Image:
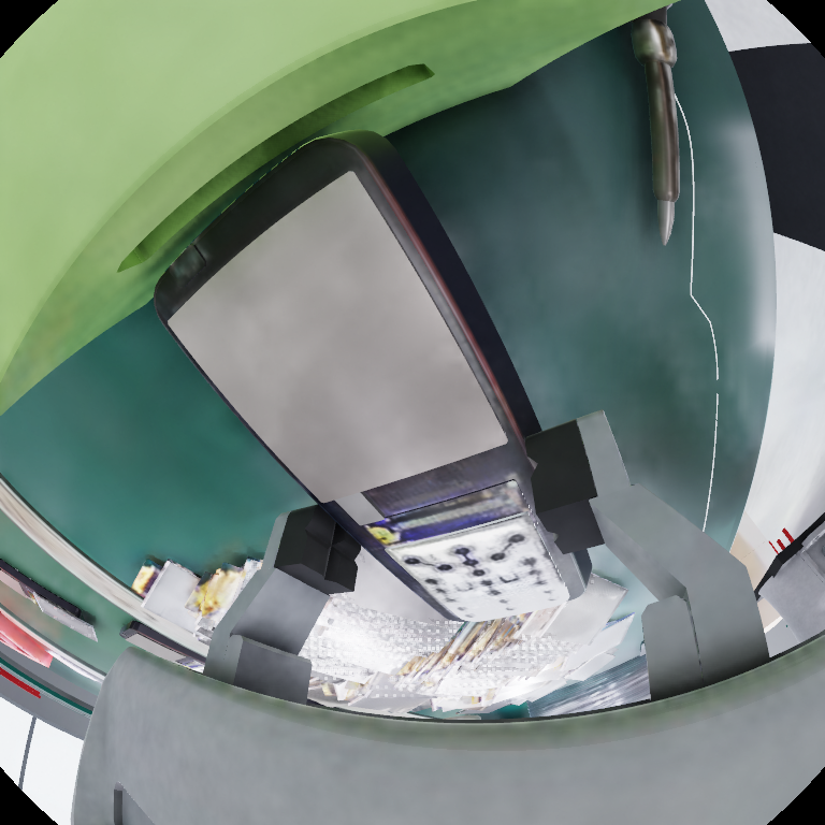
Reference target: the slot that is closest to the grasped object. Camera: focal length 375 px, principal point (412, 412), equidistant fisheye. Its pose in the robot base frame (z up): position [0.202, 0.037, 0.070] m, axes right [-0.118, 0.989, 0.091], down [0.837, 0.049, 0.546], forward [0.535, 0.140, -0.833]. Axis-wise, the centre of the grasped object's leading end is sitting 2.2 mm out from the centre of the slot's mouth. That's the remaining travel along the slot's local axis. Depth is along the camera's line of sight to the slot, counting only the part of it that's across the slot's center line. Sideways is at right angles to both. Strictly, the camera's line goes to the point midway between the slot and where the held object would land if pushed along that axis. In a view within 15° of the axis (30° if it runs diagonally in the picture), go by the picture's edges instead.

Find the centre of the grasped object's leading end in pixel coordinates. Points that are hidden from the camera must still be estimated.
(234, 206)

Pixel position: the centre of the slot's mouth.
(263, 154)

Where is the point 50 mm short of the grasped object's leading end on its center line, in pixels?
(394, 433)

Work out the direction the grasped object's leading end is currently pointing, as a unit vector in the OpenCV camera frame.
[-0.50, -0.73, -0.47]

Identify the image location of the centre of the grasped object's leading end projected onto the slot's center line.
(271, 166)

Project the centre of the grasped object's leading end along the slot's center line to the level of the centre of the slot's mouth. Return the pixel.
(227, 196)

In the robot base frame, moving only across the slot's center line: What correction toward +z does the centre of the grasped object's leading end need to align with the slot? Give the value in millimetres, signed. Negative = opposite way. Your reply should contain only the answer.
9

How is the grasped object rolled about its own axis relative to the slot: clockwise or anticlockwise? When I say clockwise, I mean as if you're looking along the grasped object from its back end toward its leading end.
anticlockwise

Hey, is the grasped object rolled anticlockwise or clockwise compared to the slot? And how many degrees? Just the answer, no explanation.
anticlockwise, 14°

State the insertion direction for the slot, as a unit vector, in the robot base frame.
[-0.83, -0.56, 0.00]

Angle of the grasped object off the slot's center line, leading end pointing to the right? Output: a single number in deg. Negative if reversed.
-1

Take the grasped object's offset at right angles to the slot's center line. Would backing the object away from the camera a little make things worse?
Yes

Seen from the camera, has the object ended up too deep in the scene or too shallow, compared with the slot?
Too deep

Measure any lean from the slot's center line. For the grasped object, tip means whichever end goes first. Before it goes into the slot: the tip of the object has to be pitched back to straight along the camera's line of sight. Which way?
Toward the lens

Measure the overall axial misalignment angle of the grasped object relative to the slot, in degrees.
4°
